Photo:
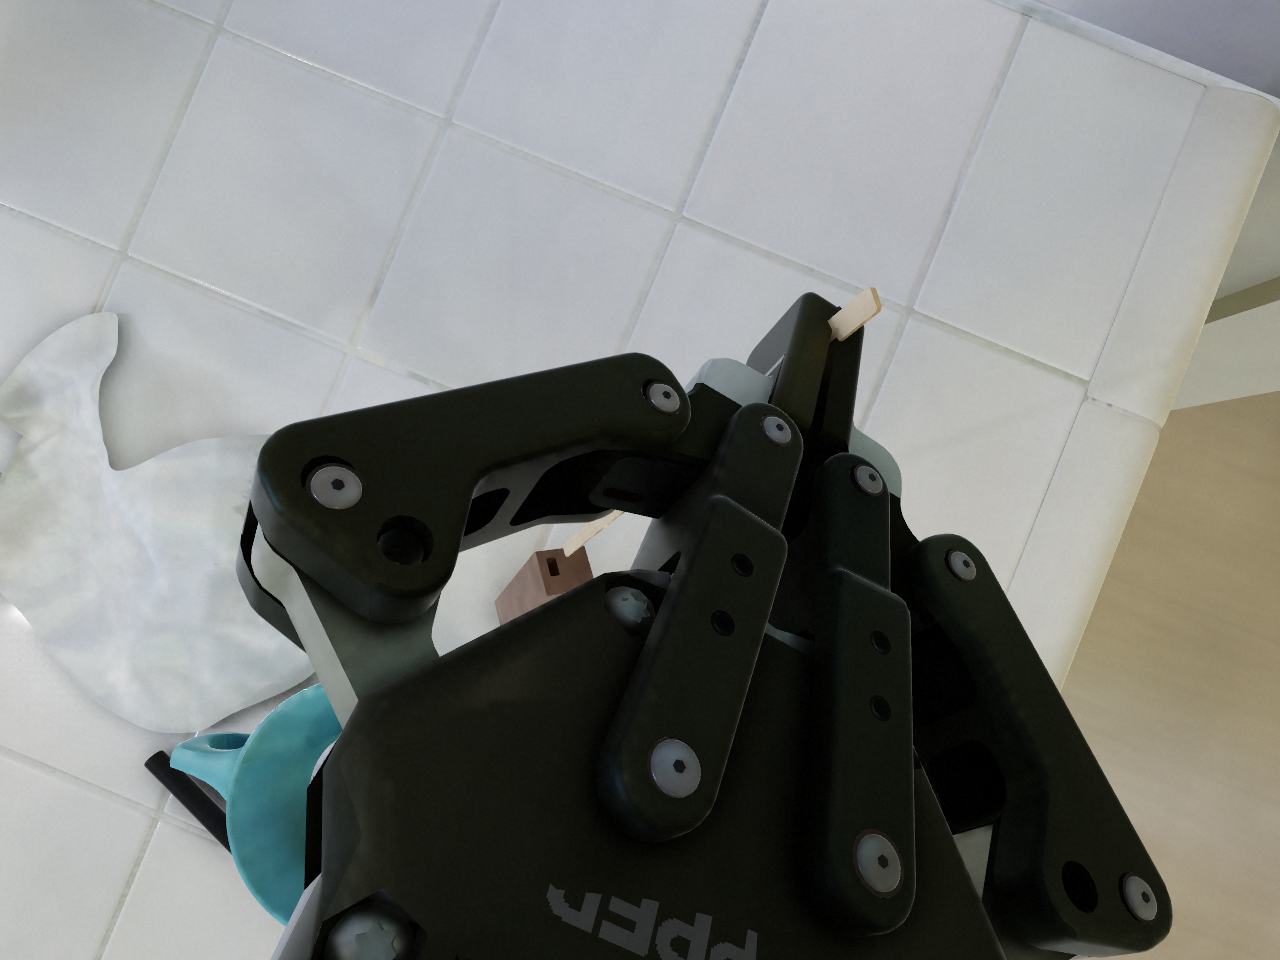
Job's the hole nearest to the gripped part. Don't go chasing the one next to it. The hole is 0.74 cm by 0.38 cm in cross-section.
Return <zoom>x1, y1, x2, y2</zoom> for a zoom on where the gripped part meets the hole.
<zoom>510, 490, 640, 620</zoom>
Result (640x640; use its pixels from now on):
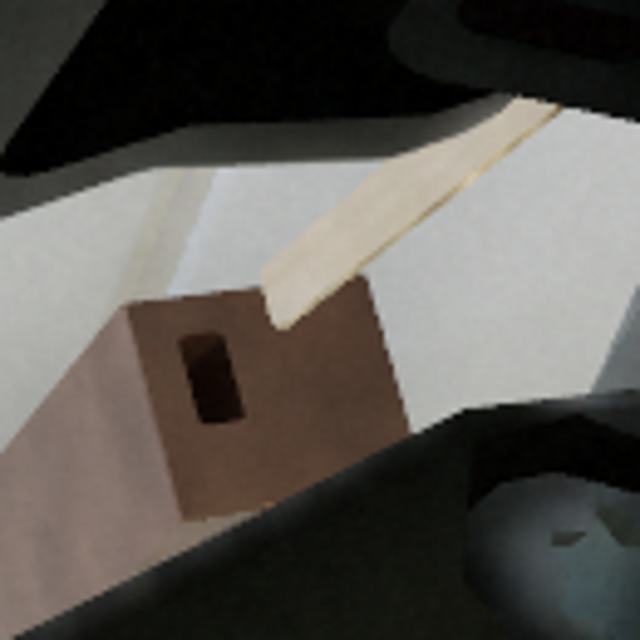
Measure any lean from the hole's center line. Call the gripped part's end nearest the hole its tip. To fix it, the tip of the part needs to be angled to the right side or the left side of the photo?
It needs to be angled to the left side.
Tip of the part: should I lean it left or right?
Left.
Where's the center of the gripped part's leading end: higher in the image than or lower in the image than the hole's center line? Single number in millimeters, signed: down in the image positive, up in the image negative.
1.9
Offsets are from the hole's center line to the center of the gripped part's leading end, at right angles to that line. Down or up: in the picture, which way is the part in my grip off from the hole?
down
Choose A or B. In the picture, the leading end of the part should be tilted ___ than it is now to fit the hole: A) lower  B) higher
A
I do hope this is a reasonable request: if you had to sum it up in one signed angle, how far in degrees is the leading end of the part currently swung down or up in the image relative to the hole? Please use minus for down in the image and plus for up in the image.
+10°
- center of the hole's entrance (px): (211, 377)
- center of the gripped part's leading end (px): (273, 298)
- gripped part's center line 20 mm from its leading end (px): (359, 228)
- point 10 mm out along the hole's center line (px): (257, 326)
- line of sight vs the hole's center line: 30°
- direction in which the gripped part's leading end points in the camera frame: [-0.37, 0.31, 0.88]
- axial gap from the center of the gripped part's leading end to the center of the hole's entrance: 18.8 mm
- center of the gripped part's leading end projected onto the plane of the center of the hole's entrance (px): (186, 396)
